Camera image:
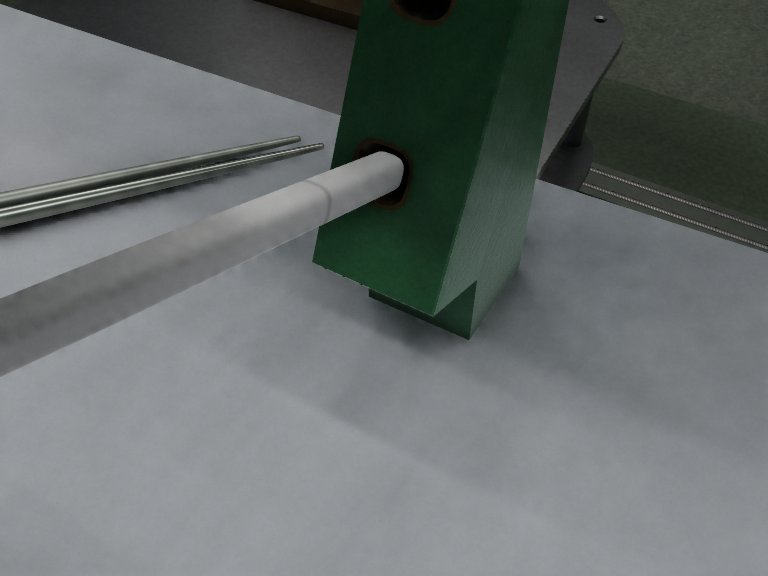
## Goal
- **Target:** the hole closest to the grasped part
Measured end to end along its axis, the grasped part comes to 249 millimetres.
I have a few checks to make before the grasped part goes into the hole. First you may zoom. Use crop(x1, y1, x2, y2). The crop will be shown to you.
crop(300, 110, 460, 270)
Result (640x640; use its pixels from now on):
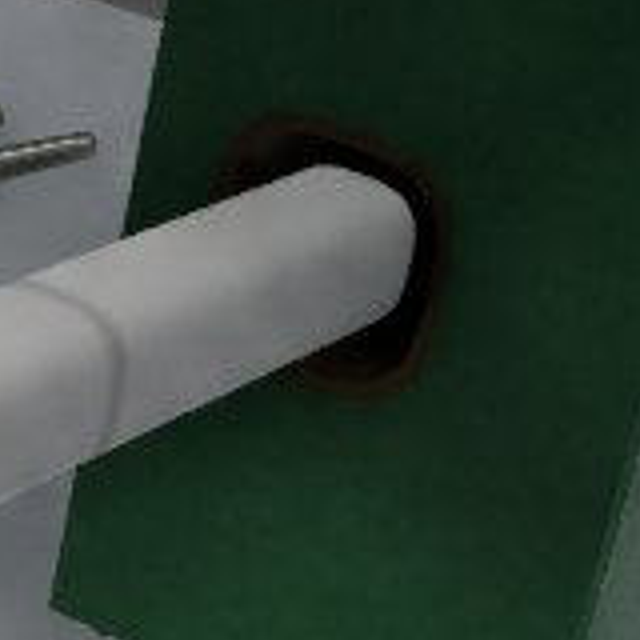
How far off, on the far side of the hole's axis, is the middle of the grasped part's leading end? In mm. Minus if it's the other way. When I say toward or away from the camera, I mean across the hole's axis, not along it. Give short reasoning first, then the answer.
Leading end at [355, 239], hole at [323, 258]
Gap along the axis ≈ 3.8 mm
Pushed straight in, it lands at [390, 225]
Its miss has a component of 74.9 px to the near side
Scale that way ≈ 17.74 px/mm
Offset = 74.9 / 17.74 = 4.2 mm
=> -4.2
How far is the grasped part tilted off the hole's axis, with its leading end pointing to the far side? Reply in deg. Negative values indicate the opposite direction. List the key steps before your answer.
Leading end at [355, 239]
20 mm back along its center line: [130, 336]
If it were straight, that would be at [142, 326]
The difference has a component of 14.9 px to the far side
At about 19.56 px/mm, that's 14.9 / 19.56 = 0.8 mm
Its rear end leans asin(0.8 / 20) = 2° that way, so its leading end points to the near side
=> -2
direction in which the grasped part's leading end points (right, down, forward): [0.48, -0.33, 0.81]
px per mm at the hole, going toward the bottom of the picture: 20.3
